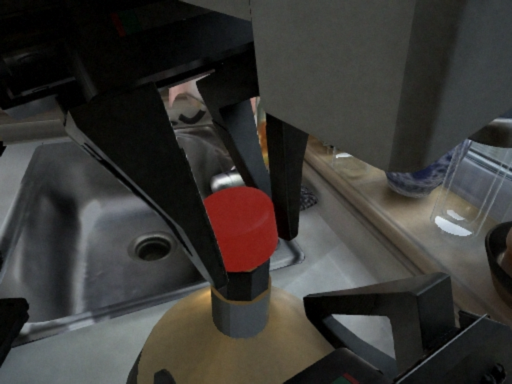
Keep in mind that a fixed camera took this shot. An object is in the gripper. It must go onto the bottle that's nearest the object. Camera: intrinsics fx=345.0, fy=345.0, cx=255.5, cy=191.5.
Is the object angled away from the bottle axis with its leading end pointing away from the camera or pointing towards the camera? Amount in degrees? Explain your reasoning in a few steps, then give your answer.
If it were straight, the object would be seen about 49° from end-on
It's seen about 46° from end-on
Its upper end leans 49 - 46 = 3° towards the camera, so its leading end points away from the camera
Final answer: away, 3°
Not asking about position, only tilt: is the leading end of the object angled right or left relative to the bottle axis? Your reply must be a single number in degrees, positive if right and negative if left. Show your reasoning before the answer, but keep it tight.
Leading end at x=241, y=244
20 mm back along its center line: x=232, y=208
If it were straight, that would be at x=241, y=205
The difference has a component of 8.9 px left
At about 2.55 px/mm, that's 8.9 / 2.55 = 3.5 mm
Its upper end leans asin(3.5 / 20) = 10° that way, so its leading end points right
Final answer: 10
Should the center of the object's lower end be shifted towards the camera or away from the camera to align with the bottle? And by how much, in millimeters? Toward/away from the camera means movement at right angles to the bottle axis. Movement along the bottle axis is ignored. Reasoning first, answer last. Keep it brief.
Leading end at x=241, y=244, bottle at x=241, y=252
Gap along the axis ≈ 4.6 mm
Pushed straight on, it lands at x=241, y=252
Its miss has a component of 0.1 px away from the camera
Scale that way ≈ 1.58 px/mm
Offset = 0.1 / 1.58 = 0.1 mm
Final answer: towards, 0.1 mm
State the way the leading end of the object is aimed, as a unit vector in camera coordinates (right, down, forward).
[0.15, 0.80, 0.58]
